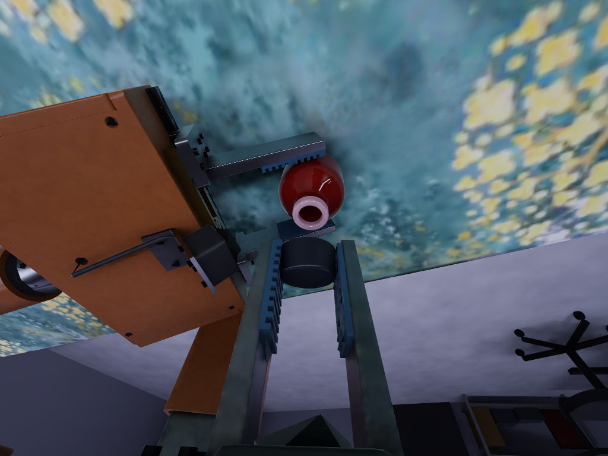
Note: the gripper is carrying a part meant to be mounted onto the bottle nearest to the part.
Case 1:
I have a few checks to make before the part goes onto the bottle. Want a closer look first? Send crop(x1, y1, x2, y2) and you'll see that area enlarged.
crop(240, 160, 370, 290)
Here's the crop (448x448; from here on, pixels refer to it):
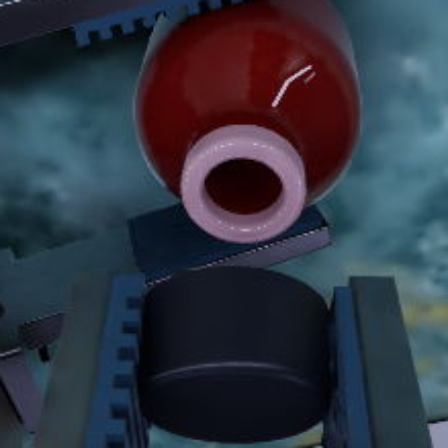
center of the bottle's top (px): (242, 196)
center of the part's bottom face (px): (234, 315)
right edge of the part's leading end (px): (328, 318)
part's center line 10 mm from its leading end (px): (232, 382)
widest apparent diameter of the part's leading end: 189 px
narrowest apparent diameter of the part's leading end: 93 px
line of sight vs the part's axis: 61°
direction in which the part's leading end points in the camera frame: [0.03, -0.82, 0.57]
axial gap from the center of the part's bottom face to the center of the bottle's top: 32.7 mm
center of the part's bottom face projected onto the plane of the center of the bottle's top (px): (242, 181)
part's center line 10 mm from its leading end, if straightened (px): (231, 370)
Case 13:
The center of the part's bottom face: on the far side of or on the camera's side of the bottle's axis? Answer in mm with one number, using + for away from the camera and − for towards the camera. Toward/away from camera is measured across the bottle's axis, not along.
-3.1
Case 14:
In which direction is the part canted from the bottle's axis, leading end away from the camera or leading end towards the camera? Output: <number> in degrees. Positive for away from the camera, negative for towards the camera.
-17
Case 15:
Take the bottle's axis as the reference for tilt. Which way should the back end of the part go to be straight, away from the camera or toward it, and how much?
Toward the camera, 17 degrees.
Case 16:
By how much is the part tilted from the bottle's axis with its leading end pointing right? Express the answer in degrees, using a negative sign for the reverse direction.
-2
